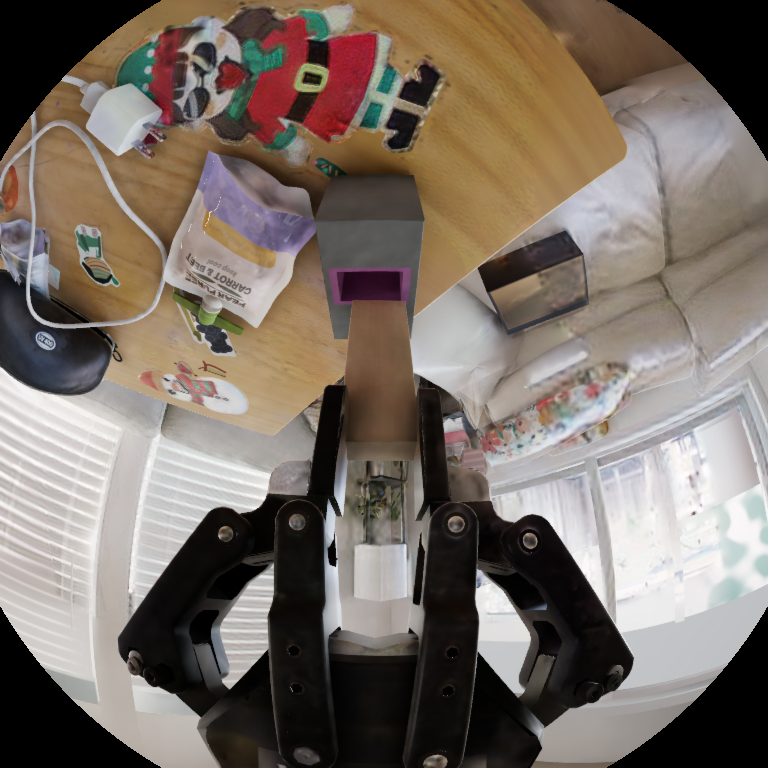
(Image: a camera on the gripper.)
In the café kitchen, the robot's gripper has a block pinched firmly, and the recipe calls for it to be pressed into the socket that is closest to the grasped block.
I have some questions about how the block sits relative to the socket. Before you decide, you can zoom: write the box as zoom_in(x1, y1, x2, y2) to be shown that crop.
zoom_in(250, 230, 560, 540)
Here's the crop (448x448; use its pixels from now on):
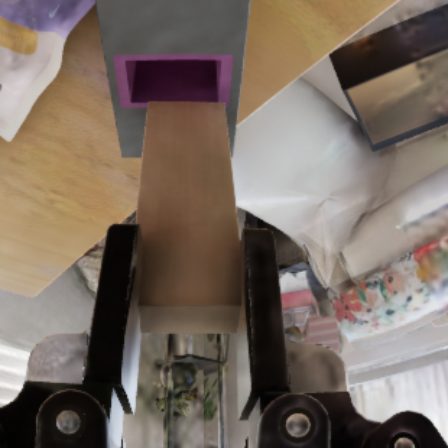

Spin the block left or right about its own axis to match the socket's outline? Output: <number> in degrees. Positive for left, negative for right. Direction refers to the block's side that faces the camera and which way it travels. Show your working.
Across its leading end, its midline runs from (148, 117) to (223, 118)
Matched to the socket, that would run from (148, 118) to (223, 117)
So it's rolled about 2° right
=> 2

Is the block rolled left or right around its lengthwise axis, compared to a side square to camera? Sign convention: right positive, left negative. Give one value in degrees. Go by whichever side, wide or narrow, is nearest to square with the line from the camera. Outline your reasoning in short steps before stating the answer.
Across its leading end, its midline runs from (148, 117) to (223, 118)
Square to the camera, that would run from (148, 118) to (223, 118)
So it's rolled about 1° right
=> 1

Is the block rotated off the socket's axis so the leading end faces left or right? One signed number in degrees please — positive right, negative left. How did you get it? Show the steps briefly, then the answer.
Leading end at (185, 117)
50 mm back along its center line: (186, 234)
If it were straight, that would be at (184, 251)
The difference has a component of 1.1 px right
At about 3.84 px/mm, that's 1.1 / 3.84 = 0.3 mm
Its rear end leans asin(0.3 / 50) = 0° that way
=> 0

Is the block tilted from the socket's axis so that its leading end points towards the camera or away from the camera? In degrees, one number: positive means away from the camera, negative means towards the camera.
9

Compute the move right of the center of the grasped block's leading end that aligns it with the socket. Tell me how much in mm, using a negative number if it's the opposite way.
-4.2

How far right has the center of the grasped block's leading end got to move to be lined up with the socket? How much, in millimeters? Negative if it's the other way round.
-4.2

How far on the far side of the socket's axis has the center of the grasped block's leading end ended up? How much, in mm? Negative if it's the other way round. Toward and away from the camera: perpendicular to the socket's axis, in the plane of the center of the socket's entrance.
13.5

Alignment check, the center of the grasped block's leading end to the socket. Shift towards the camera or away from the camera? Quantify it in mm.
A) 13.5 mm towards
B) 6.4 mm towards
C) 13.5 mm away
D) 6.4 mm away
A

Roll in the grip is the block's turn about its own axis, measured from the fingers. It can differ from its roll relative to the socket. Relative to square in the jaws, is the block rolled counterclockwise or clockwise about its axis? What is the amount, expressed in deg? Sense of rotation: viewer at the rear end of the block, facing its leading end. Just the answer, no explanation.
clockwise, 1 degree
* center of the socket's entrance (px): (173, 82)
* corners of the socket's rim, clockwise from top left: (125, 60), (221, 60), (218, 102), (130, 103)
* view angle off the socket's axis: 40 degrees
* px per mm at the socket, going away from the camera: 2.4
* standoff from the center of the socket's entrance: 2.5 mm
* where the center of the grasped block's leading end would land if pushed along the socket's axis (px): (185, 112)
